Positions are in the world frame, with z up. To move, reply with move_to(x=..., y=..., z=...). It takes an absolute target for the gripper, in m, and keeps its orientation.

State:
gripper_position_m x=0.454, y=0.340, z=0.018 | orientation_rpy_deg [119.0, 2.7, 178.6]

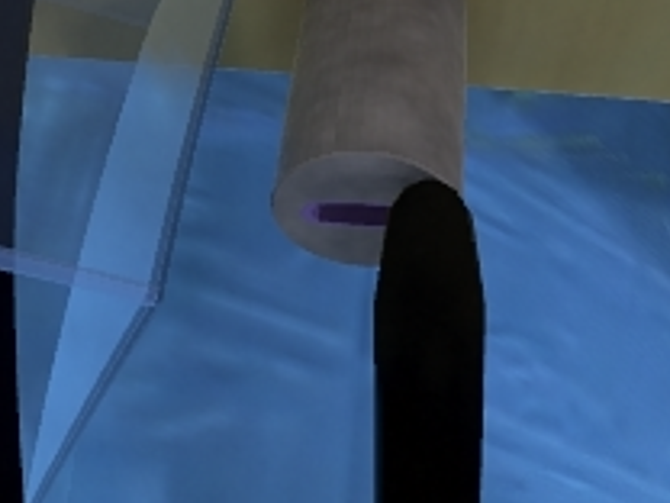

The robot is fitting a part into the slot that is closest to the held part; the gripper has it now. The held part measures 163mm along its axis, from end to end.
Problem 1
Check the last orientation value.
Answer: [119.0, 2.7, 178.6]
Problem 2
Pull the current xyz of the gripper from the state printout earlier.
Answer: x=0.454, y=0.340, z=0.018
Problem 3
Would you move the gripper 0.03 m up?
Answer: move_to(x=0.454, y=0.340, z=0.048)
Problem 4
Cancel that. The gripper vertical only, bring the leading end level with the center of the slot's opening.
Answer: move_to(x=0.454, y=0.340, z=0.017)
